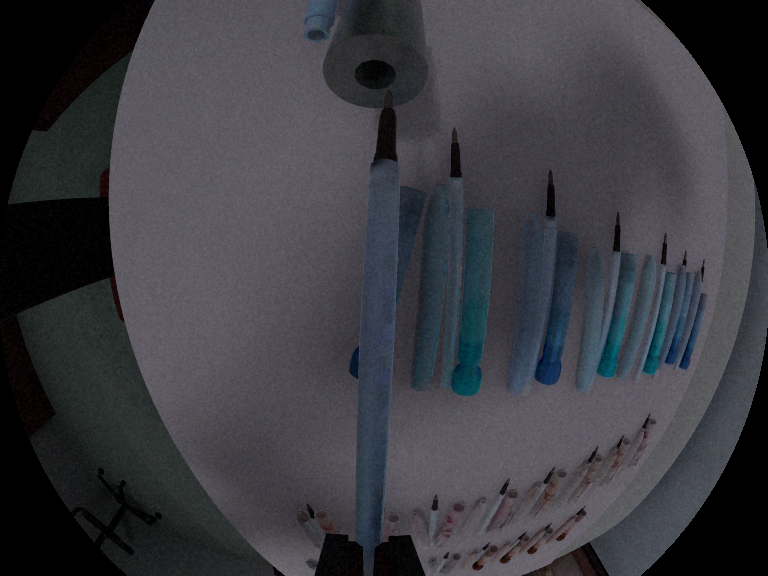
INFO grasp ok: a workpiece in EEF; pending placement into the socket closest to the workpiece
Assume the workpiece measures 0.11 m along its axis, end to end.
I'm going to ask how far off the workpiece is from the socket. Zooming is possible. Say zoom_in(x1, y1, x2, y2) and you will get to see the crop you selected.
zoom_in(330, 30, 500, 200)
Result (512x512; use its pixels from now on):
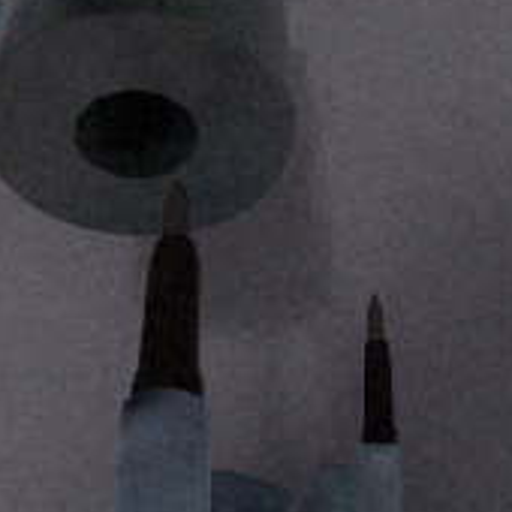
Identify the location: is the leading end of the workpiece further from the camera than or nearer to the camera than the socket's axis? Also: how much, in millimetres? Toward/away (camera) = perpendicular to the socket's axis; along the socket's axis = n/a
further, 2 mm
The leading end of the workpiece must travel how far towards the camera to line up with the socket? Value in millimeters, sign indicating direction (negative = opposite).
+2
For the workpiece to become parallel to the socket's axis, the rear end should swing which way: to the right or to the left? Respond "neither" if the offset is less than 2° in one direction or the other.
neither
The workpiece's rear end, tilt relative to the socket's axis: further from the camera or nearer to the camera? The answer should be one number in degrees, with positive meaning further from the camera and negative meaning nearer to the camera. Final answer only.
+1
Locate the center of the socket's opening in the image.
(135, 136)
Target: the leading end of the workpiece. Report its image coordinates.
(178, 182)
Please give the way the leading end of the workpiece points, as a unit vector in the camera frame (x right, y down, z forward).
[0.05, -0.99, 0.10]
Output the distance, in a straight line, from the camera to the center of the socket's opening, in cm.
6.4 cm
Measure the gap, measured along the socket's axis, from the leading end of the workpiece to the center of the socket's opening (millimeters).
3 mm
